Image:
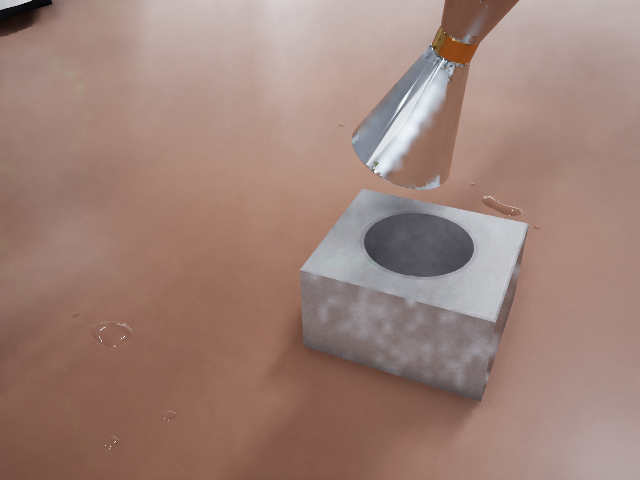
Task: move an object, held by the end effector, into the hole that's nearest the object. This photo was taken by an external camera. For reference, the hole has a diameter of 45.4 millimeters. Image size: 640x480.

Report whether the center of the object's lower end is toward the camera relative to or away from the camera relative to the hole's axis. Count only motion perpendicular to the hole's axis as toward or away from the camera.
away

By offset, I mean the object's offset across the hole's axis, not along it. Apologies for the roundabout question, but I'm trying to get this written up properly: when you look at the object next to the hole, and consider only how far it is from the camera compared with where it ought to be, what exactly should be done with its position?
Move it closer to the camera

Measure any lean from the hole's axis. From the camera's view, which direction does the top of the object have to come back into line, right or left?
Left

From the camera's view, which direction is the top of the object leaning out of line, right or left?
Right

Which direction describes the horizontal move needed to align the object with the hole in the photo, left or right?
Right

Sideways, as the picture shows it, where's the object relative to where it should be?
Too far left

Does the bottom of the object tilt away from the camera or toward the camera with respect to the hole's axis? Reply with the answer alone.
away

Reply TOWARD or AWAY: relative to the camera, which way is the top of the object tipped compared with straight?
TOWARD

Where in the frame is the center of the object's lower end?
[400, 153]

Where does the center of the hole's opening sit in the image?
[418, 242]

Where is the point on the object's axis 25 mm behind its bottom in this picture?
[424, 105]

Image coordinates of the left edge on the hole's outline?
[364, 239]

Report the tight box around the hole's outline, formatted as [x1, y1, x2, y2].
[364, 213, 474, 276]

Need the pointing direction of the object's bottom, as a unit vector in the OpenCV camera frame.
[-0.29, 0.67, 0.68]

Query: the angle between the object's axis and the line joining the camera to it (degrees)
57

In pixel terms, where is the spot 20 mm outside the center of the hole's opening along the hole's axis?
[421, 202]

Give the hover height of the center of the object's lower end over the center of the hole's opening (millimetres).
28.1

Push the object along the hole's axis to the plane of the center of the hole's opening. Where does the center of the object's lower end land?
[397, 209]
